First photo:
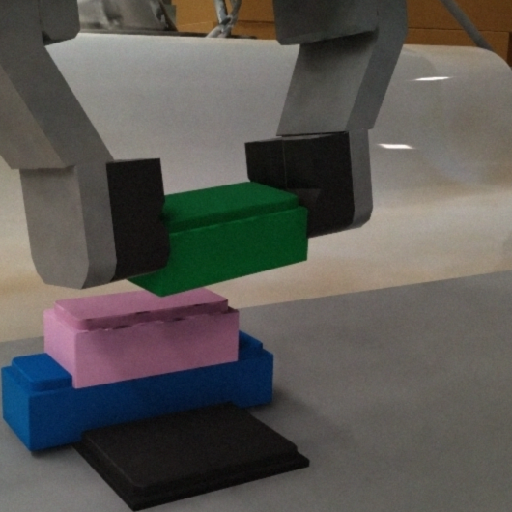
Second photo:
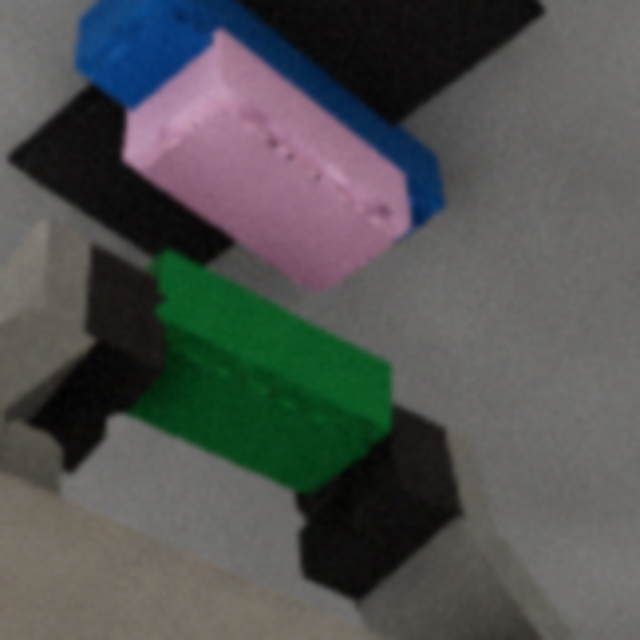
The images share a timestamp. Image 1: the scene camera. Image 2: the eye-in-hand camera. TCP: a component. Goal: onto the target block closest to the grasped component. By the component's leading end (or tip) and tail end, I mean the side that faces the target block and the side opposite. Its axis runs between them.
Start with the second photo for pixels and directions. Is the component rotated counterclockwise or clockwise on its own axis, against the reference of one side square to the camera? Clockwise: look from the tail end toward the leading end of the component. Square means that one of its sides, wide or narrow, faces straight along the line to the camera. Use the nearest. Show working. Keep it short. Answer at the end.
Across its leading end, its midline runs from (128, 285) to (352, 396)
Square to the camera, that would run from (108, 329) to (379, 356)
So it's rolled about 31° clockwise
Answer: Clockwise
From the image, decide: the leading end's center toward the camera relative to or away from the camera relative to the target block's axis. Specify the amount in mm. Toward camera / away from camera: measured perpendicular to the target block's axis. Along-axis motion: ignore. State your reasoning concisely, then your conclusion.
The second photo: leading end at (244, 342), target block at (272, 207)
The first photo: leading end at (209, 264), target block at (142, 300)
Let g be the gap along the axis, d the offset away from the second photo's camera, and s the offset to the right in the second photo
s ≈ -3.7 mm
In the second photo it looks 15.6 mm out along the axis: 0.69 g + 0.73 d + 0.01 s = 15.6
In the first photo it looks 6.1 mm out along the axis: 0.96 g - 0.09 d + 0.25 s = 6.1
Solving: g = 8.6 mm, d = 13.3 mm
Answer: Away, 13.3 mm
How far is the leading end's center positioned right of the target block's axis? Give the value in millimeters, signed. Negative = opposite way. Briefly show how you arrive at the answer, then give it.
Leading end at (244, 342), target block at (272, 207)
Gap along the axis ≈ 8.6 mm
Pushed straight on, it lands at (243, 289)
Its miss has a component of 31.6 px left
Scale that way ≈ 8.44 px/mm
Offset = 31.6 / 8.44 = 3.7 mm
Answer: -3.7
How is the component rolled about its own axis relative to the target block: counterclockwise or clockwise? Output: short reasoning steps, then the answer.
Across its leading end, its midline runs from (128, 285) to (352, 396)
Matched to the target block, that would run from (143, 273) to (336, 406)
So it's rolled about 10° counterclockwise
Answer: Counterclockwise
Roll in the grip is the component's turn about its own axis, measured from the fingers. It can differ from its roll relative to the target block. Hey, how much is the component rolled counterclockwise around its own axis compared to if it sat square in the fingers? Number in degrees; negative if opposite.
1
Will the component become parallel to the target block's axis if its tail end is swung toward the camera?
Yes
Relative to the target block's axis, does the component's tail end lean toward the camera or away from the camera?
Away
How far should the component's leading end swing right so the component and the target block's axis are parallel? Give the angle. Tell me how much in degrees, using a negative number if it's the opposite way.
-6
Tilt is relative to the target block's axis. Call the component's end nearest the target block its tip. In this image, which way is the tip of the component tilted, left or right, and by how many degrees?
Right, 6 degrees
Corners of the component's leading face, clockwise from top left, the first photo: (105, 269), (249, 237), (307, 260), (160, 297)
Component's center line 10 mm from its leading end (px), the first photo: (211, 208)
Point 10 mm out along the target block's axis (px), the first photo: (142, 246)
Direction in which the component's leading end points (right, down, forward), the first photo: [-0.04, 0.95, 0.32]
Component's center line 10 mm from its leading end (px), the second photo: (237, 412)
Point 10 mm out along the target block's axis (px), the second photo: (275, 270)
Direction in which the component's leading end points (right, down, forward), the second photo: [0.05, -0.73, 0.69]
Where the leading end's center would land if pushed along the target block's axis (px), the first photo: (208, 312)
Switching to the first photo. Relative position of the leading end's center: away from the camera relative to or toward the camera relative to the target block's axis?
Toward
